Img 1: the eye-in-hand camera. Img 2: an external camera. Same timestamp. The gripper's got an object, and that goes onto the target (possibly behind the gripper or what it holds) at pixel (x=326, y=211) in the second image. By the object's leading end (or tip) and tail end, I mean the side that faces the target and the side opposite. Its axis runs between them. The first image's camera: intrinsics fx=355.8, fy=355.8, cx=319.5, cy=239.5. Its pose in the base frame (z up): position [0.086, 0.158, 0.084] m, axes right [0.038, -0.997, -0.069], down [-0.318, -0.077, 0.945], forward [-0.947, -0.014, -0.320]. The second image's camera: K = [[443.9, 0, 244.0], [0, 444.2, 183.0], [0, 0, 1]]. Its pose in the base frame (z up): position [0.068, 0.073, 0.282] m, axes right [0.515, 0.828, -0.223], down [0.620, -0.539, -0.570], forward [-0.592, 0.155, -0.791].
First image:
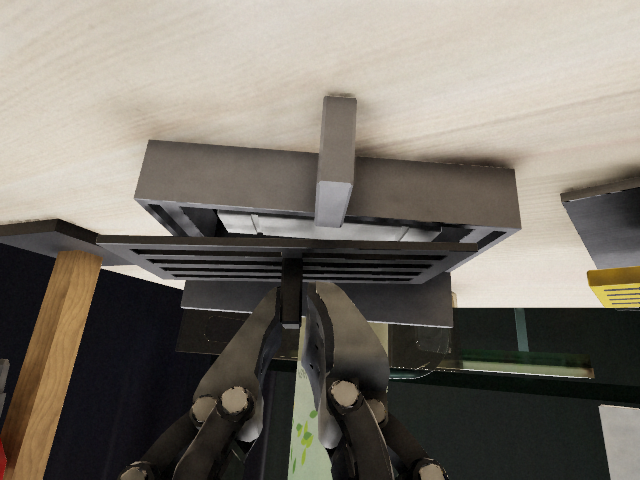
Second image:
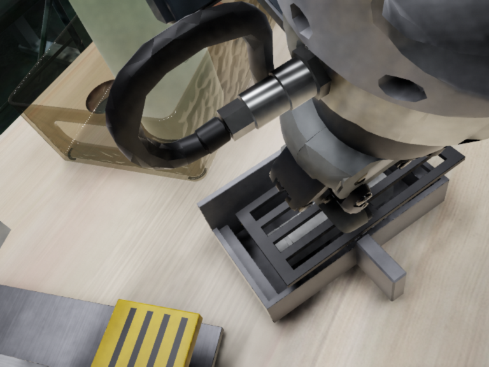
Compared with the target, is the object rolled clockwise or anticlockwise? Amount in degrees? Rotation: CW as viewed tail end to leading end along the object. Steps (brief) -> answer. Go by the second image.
Across its leading end, its midline runs from [260, 249] to [426, 131]
Matched to the target, that would run from [261, 251] to [425, 130]
So it's rolled about 1° clockwise
Final answer: Clockwise, 1°
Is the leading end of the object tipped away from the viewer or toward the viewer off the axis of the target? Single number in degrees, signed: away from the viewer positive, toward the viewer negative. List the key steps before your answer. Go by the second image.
If it were straight, the object would be seen about 34° from end-on
It's seen about 33° from end-on
Its tail end leans 34 - 33 = 1° toward the viewer, so its leading end points away from the viewer
Final answer: +1
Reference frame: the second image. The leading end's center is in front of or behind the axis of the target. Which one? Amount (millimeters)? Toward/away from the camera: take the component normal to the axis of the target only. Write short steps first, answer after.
The second image: leading end at [345, 189], target at [326, 211]
The first image: leading end at [293, 260], target at [328, 232]
Let g be the gap along the axis, d the offset away from the second image's camera, and s the offset to the right in the second image
s ≈ 13.5 mm
In the second image it looks 11.9 mm out along the axis: 0.52 g + 0.85 d - 0.04 s = 11.9
In the first image it looks 12.9 mm out along the axis: 0.94 g + 0.28 d - 0.2 s = 12.9
Solving: g = 15.0 mm, d = 5.5 mm
Final answer: Behind, 5.5 mm
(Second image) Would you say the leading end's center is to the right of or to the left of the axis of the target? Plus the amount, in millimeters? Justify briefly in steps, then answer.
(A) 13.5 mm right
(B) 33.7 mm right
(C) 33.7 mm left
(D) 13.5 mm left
Leading end at [345, 189], target at [326, 211]
Gap along the axis ≈ 14.9 mm
Pushed straight on, it lands at [346, 202]
Its miss has a component of 21.0 px to the right
Scale that way ≈ 1.55 px/mm
Offset = 21.0 / 1.55 = 13.5 mm
Final answer: A
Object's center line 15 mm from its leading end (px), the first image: [292, 295]
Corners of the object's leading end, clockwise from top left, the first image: [97, 234], [477, 242], [421, 277], [164, 273]
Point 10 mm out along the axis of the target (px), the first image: [327, 254]
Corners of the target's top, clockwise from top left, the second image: [278, 225], [352, 175], [375, 196], [298, 249]
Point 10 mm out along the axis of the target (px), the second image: [325, 203]
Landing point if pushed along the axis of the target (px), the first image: [296, 228]
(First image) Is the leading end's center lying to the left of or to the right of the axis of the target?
Left
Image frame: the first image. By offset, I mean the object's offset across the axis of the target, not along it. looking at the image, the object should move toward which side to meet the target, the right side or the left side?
the right side
